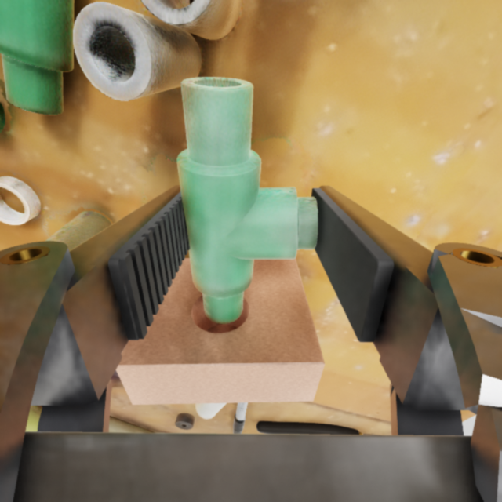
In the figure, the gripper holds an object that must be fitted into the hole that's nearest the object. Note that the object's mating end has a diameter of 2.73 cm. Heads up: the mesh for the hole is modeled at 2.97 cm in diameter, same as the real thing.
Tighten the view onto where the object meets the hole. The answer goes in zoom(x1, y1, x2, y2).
zoom(30, 120, 330, 420)
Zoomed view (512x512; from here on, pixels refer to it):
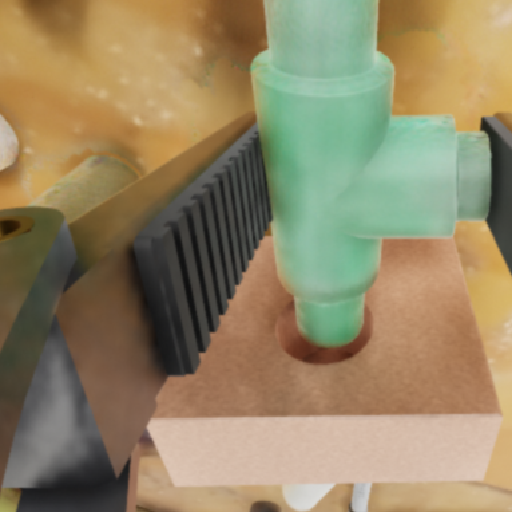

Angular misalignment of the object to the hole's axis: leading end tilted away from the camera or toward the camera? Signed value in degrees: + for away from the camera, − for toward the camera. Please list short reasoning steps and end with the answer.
If it were straight, the object would be seen about 43° from end-on
It's seen about 37° from end-on
Its tail end leans 43 - 37 = 6° toward the camera, so its leading end points away from the camera
=> 6

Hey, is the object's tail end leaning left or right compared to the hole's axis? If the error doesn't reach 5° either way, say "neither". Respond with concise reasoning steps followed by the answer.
Leading end at (330, 321)
50 mm back along its center line: (324, 187)
If it were straight, that would be at (322, 176)
The difference has a component of 1.3 px right
At about 4.25 px/mm, that's 1.3 / 4.25 = 0.3 mm
Its tail end leans asin(0.3 / 50) = 0° that way
=> neither

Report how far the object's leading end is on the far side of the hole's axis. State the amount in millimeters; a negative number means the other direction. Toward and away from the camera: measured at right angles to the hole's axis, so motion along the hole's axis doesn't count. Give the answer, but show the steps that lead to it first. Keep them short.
Leading end at (330, 321), hole at (325, 323)
Gap along the axis ≈ 1.2 mm
Pushed straight in, it lands at (330, 324)
Its miss has a component of 0.7 px toward the camera
Scale that way ≈ 2.47 px/mm
Offset = 0.7 / 2.47 = 0.3 mm
=> -0.3
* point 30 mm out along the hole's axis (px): (320, 246)
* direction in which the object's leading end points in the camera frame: [-0.04, 0.76, 0.65]
